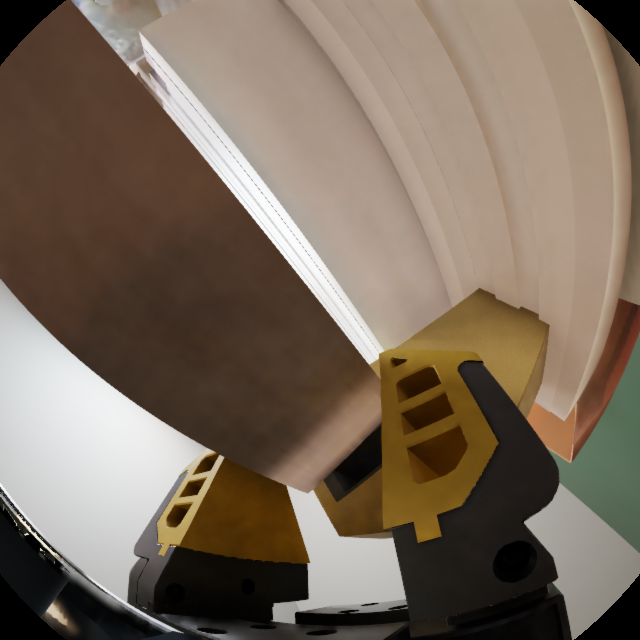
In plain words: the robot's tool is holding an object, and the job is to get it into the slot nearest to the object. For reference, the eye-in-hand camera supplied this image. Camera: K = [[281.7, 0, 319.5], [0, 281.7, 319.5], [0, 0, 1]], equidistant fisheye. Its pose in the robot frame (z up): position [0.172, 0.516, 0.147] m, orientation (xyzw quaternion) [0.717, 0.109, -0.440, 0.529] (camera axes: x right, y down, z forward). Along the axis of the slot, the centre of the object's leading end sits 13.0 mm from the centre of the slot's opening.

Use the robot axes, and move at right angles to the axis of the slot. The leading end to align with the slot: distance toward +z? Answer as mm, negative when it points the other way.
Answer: -10.4

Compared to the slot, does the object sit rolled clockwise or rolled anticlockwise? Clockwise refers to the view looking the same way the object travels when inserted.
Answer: Anticlockwise

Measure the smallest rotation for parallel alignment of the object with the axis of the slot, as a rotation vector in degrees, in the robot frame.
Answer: [0, 0, -2]

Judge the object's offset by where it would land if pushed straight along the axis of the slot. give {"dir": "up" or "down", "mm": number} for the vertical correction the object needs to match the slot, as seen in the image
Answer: {"dir": "up", "mm": 1.1}

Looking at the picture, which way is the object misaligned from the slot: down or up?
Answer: Down

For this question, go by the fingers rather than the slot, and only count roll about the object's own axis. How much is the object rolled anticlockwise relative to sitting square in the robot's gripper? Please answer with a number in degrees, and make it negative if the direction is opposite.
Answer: 30

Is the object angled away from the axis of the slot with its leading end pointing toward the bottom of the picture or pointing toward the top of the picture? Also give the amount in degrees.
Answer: Down, 2°

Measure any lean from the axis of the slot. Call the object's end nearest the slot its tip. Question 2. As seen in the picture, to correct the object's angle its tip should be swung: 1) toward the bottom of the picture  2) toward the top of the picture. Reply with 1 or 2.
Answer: 2

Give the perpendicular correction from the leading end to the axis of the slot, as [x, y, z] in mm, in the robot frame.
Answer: [4.1, 1.9, -10.4]
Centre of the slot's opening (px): [383, 442]
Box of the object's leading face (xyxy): [293, 387, 399, 494]
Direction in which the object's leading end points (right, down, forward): [0.54, 0.65, 0.54]
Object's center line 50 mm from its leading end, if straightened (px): [258, 376]
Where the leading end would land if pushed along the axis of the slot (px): [359, 450]
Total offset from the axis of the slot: 11.3 mm
